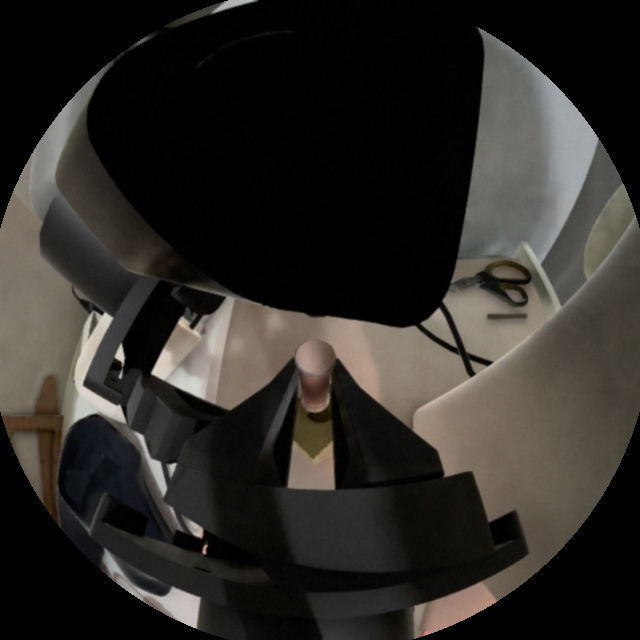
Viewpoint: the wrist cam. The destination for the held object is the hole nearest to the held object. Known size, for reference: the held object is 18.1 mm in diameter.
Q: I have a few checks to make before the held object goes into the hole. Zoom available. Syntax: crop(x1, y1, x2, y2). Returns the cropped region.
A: crop(270, 350, 370, 450)
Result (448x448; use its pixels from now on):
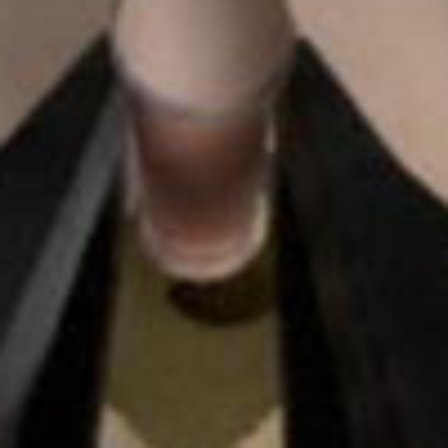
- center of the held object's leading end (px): (200, 220)
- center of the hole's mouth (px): (224, 263)
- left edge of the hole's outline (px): (154, 262)
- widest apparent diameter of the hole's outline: 137 px
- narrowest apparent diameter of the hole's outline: 126 px
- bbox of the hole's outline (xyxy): [155, 201, 292, 327]
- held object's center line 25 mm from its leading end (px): (201, 146)
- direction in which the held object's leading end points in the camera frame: [-0.02, 0.65, 0.76]
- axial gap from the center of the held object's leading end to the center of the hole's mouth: 11.6 mm
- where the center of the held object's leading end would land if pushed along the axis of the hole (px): (201, 246)
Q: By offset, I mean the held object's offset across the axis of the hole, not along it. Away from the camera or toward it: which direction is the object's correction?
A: Toward the camera.
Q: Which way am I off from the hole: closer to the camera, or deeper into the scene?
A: Deeper into the scene.
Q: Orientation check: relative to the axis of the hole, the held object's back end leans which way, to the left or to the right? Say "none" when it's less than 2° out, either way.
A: none
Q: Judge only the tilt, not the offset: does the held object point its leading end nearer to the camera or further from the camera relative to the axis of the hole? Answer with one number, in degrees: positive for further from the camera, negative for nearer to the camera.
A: 0
